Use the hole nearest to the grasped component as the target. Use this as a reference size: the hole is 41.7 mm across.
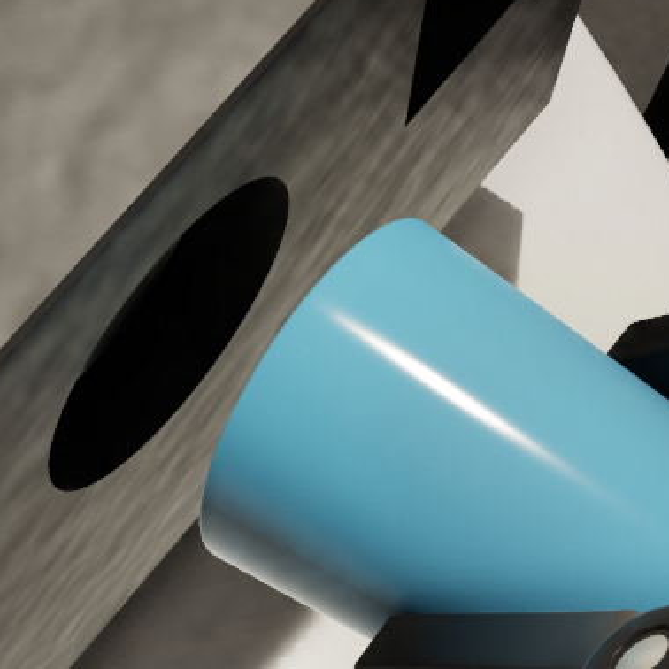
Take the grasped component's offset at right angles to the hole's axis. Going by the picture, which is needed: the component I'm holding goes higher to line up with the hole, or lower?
lower

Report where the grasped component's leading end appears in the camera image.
(317, 389)

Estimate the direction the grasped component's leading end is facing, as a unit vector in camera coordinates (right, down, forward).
[-0.78, -0.54, 0.32]

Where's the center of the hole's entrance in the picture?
(172, 338)

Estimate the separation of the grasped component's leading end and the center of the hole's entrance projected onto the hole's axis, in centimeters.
1.76 cm

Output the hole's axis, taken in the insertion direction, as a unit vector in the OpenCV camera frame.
[-0.77, -0.60, 0.21]

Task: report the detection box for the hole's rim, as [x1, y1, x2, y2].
[49, 178, 289, 491]

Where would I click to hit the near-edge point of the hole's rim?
(122, 305)

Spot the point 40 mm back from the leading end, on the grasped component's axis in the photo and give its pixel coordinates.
(645, 597)

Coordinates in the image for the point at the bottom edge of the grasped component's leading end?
(211, 552)

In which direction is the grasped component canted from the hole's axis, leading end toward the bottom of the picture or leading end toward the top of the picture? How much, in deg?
down, 3.6°

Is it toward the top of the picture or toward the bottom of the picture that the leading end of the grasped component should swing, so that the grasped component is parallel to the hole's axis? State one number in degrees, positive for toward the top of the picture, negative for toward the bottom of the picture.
+3.6

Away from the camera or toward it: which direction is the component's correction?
Away from the camera.

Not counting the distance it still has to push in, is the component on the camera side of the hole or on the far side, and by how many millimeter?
On the camera side, 5.1 mm.

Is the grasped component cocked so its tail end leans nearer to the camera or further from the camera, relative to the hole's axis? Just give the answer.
nearer

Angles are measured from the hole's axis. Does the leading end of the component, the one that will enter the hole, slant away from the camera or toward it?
away

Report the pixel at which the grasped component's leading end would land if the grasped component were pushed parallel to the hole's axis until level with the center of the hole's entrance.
(187, 294)

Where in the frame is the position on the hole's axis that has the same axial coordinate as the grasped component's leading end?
(298, 431)
